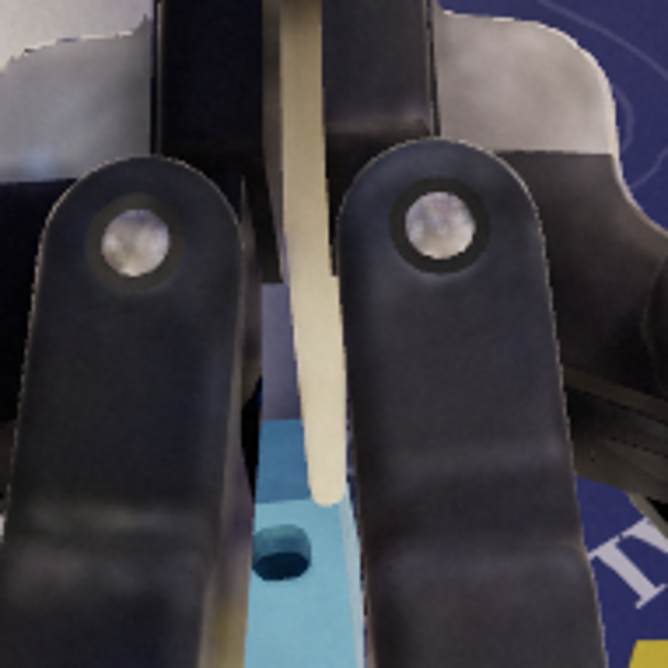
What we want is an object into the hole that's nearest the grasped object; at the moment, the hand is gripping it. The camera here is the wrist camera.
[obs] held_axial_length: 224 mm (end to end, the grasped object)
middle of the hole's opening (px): (280, 552)
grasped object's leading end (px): (328, 494)
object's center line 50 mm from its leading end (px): (319, 335)
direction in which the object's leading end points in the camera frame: [-0.03, 0.49, 0.87]
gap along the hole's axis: 32 mm
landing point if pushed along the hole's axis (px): (327, 565)

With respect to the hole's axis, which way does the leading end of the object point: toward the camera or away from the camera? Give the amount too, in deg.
toward, 1°

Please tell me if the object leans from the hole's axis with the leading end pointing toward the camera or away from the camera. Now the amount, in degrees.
toward, 1°

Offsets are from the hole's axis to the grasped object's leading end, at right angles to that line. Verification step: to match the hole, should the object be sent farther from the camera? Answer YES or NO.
YES

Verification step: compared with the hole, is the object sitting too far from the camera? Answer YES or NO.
NO

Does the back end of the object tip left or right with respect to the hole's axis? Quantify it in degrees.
left, 1°
